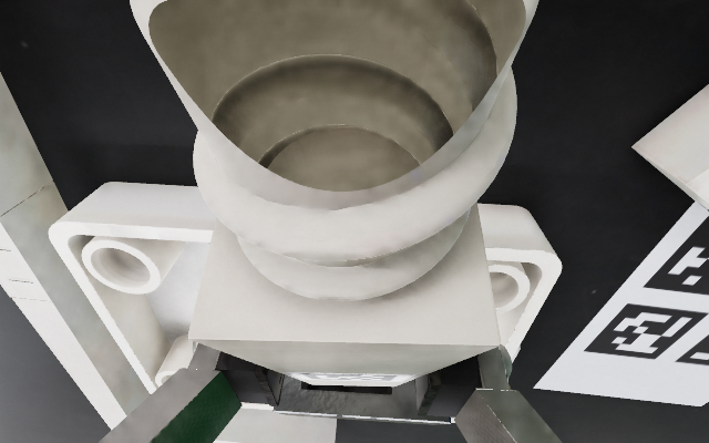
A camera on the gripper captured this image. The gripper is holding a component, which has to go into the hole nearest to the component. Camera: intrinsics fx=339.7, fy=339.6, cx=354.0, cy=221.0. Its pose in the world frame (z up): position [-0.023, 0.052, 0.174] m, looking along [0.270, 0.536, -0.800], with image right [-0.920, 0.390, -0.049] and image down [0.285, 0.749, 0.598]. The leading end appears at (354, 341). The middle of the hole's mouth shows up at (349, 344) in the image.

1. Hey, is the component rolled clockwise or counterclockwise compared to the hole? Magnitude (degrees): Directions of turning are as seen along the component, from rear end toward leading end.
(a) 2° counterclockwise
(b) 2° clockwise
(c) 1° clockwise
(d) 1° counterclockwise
a
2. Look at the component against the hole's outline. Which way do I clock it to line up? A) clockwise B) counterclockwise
A
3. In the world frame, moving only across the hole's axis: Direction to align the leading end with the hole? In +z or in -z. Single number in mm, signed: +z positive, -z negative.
0.3
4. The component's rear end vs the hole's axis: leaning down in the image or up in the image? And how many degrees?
4° down
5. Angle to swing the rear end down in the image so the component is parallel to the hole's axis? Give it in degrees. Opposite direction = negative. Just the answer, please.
-4
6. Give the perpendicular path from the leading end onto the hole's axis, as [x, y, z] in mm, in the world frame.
[1.9, -0.7, 0.3]
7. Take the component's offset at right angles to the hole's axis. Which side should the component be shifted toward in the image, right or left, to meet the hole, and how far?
Left, 2.0 mm
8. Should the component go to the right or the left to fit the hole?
It should go to the left.
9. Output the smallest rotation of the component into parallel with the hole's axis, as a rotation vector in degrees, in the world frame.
[3, -2, 0]
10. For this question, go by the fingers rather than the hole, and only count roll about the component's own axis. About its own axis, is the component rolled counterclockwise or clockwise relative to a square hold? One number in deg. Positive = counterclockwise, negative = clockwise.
2
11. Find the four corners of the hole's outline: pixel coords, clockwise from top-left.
(311, 300), (391, 304), (392, 394), (300, 389)
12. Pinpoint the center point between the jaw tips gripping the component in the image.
(353, 315)
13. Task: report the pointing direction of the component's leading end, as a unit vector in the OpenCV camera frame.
[0.01, 0.47, 0.88]
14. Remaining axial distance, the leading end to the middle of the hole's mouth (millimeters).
Unclear from nearly end-on: roughly 0 to 14 mm. A side view would settle it.
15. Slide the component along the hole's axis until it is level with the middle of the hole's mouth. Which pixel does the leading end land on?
(354, 343)
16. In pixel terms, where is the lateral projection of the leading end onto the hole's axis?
(349, 341)
